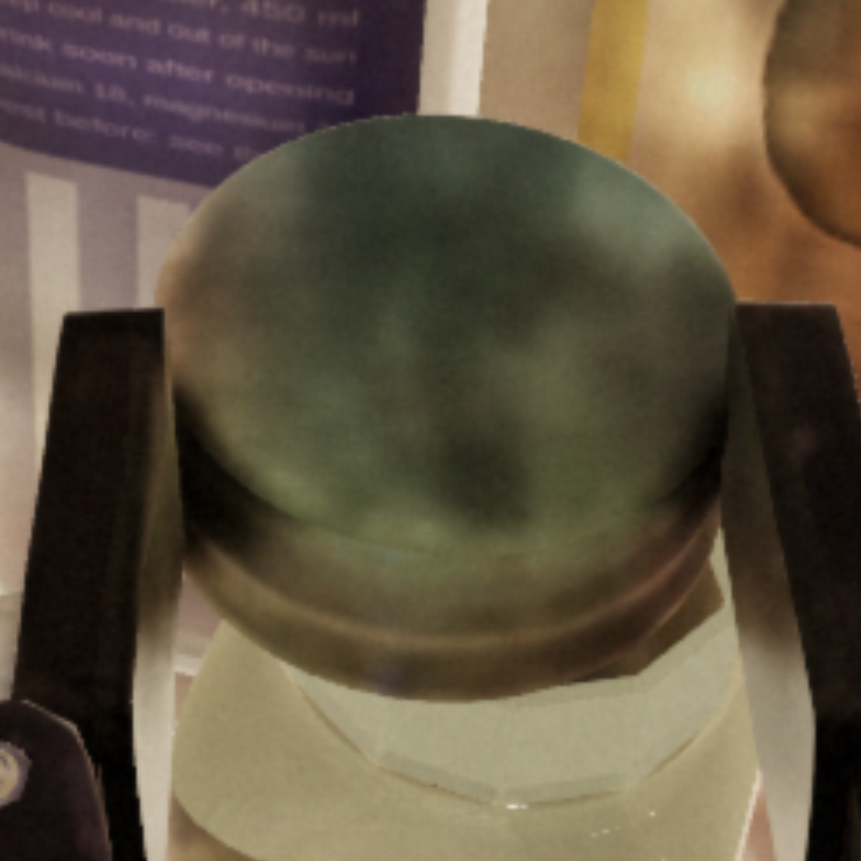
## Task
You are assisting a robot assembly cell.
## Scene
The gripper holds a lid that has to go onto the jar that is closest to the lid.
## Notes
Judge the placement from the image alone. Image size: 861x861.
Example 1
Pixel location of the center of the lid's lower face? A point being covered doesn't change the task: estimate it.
(433, 452)
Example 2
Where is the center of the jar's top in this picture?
(512, 491)
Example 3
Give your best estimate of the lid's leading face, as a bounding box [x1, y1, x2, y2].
[149, 245, 723, 703]
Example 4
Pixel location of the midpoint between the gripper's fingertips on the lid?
(444, 406)
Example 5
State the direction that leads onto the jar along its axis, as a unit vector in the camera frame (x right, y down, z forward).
[0.01, 0.80, 0.59]
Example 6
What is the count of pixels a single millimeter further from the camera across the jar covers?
10.1
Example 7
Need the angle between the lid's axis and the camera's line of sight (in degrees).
41°
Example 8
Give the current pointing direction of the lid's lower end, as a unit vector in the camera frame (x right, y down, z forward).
[0.02, 0.82, 0.57]
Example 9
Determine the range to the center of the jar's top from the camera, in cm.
20.2 cm
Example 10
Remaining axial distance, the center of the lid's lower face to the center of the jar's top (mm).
7 mm
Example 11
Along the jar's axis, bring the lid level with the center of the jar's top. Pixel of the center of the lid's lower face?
(429, 506)
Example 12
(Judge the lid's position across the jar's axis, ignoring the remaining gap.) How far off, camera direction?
2 mm too close to the camera.
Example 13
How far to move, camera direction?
2 mm away from the camera.
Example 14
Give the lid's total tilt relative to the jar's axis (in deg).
1°
